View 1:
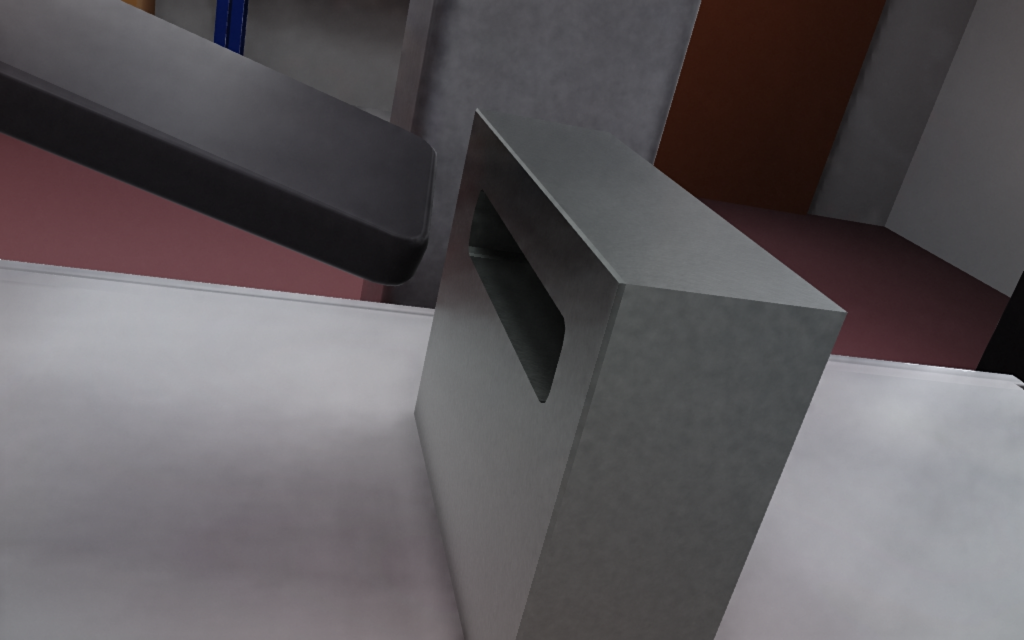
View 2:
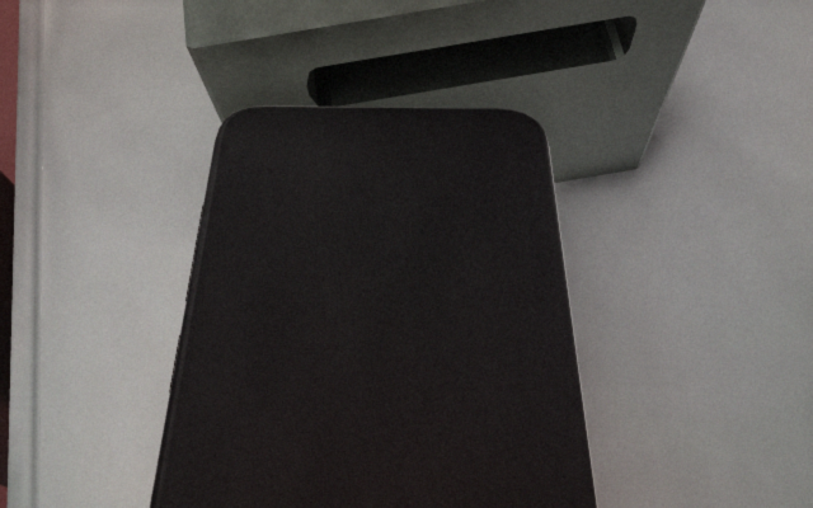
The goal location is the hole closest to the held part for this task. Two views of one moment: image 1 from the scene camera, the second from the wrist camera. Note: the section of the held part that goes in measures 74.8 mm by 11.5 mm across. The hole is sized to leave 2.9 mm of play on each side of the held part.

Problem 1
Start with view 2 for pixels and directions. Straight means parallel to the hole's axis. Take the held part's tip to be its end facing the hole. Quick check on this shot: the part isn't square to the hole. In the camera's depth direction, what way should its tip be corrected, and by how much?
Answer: Toward the camera, 14°
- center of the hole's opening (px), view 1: (506, 278)
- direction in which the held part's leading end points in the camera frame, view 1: [0.90, 0.37, 0.24]
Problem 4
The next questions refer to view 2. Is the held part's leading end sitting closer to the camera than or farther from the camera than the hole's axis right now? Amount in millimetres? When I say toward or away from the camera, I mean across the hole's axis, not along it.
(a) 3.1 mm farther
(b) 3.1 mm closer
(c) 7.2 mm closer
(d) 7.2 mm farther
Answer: c
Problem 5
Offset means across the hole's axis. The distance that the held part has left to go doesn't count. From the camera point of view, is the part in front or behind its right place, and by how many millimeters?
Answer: In front, 7.2 mm
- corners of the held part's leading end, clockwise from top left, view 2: (238, 101), (524, 104), (518, 136), (244, 134)
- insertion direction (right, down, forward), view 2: [-0.16, -0.90, 0.40]
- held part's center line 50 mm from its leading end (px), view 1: (215, 119)
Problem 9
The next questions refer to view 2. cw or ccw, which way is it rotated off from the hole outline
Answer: cw
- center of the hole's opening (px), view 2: (471, 63)
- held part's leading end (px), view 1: (428, 210)
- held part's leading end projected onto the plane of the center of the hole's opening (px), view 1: (489, 219)
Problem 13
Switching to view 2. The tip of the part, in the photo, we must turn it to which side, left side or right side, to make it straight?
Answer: left
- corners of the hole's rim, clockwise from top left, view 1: (479, 184), (568, 324), (544, 412), (466, 249)
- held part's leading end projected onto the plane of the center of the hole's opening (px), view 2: (372, 67)
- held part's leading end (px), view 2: (382, 119)
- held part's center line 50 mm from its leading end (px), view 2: (379, 300)
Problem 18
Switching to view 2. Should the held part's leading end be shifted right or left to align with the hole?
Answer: right
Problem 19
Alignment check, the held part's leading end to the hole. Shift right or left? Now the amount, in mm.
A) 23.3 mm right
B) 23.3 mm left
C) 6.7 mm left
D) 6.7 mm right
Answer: A
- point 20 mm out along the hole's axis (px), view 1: (414, 267)
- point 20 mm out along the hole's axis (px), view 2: (487, 133)
